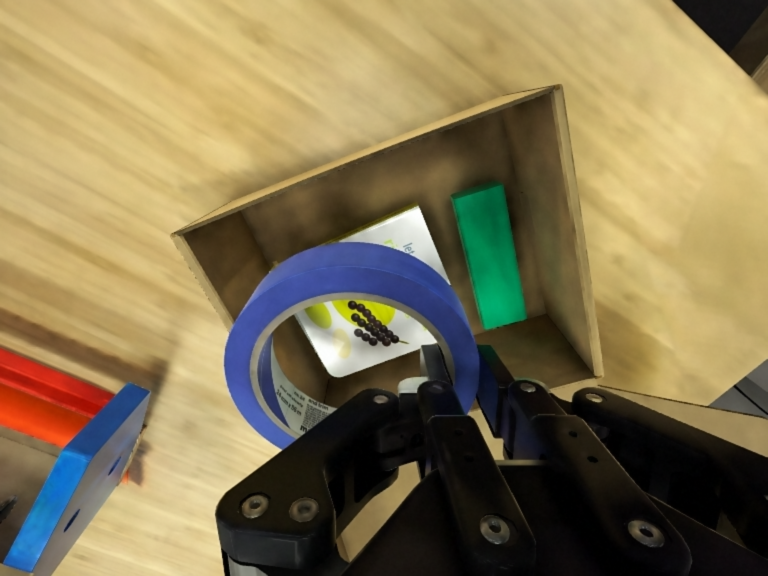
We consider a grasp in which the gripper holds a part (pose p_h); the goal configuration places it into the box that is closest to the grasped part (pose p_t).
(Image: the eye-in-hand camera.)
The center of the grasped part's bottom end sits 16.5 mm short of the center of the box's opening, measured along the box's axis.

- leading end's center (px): [356, 347]
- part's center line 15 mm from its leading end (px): [354, 367]
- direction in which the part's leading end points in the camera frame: [0.00, -0.45, 0.89]
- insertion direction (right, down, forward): [0.00, -0.41, 0.91]
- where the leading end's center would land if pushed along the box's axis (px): [358, 329]

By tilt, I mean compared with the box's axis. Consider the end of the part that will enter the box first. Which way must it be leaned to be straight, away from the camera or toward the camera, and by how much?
Away from the camera, 2°

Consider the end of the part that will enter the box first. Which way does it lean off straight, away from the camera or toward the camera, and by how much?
Toward the camera, 2°

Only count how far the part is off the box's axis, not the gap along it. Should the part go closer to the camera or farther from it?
Closer

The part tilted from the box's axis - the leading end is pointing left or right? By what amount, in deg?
0 degrees
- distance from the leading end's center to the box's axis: 25 mm
